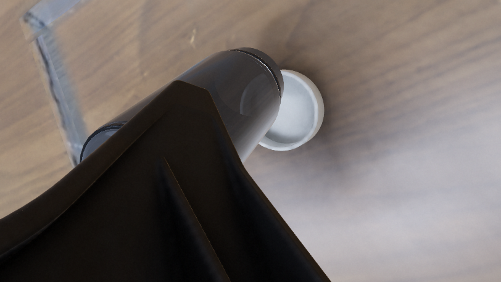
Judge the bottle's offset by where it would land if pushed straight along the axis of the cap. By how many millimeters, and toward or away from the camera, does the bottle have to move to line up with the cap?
3.0 mm toward the camera.

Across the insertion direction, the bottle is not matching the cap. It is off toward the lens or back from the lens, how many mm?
Back from the lens, 3.0 mm.

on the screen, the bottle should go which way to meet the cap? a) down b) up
a

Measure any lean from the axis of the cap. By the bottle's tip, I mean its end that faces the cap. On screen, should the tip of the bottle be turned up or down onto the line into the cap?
down
